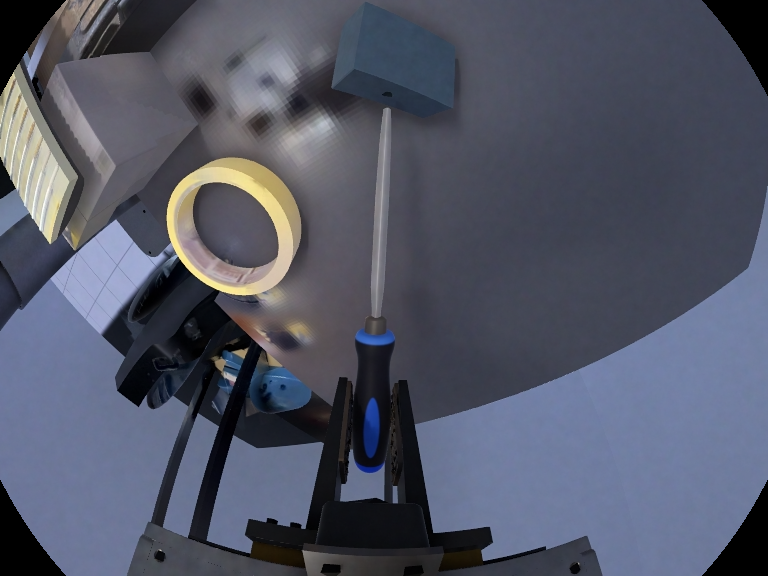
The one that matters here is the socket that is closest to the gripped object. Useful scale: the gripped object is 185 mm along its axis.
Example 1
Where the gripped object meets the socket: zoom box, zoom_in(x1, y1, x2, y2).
zoom_in(360, 80, 460, 180)
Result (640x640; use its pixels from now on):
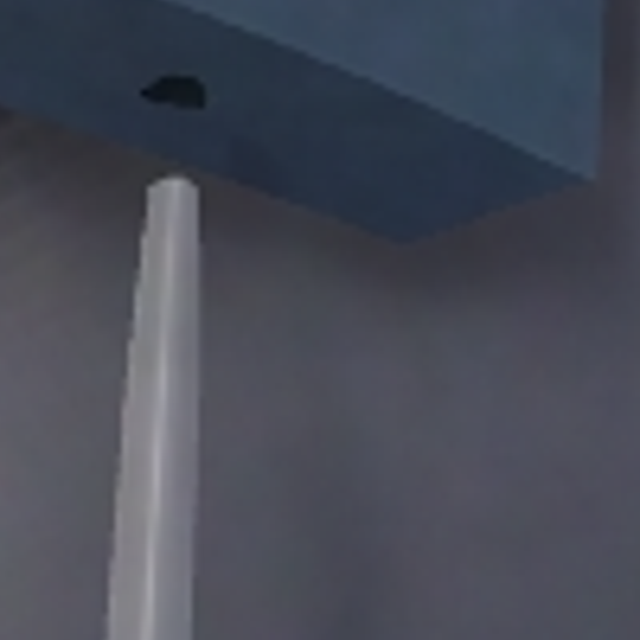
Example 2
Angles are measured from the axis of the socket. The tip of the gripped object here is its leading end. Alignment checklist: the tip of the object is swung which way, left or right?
left
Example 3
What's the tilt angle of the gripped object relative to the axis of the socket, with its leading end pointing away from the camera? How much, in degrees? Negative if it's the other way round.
0
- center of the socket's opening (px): (183, 94)
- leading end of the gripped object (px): (172, 186)
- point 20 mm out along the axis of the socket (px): (156, 341)
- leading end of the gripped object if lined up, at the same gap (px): (172, 197)
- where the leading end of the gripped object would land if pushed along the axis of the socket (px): (183, 81)
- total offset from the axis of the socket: 2 mm
